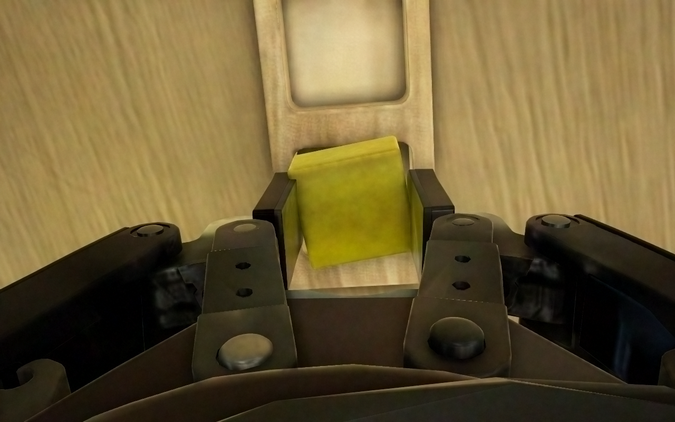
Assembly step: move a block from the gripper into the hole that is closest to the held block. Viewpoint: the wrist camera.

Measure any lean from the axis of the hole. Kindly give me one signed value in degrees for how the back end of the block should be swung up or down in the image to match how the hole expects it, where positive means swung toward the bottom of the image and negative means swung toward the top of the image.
-3.6°

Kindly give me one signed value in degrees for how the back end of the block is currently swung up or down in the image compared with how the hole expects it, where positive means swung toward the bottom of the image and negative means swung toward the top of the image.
+3.6°

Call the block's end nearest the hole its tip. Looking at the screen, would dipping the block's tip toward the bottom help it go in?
Yes

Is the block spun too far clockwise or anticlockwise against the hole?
anticlockwise

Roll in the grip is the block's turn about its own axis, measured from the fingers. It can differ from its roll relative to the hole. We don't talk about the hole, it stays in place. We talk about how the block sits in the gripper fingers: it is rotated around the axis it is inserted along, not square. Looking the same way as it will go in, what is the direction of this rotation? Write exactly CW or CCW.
CCW

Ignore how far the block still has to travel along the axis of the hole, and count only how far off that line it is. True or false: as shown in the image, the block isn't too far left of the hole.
False

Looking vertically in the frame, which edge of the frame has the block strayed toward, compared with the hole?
The top edge

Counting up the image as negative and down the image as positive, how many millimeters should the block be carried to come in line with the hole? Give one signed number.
+7 mm
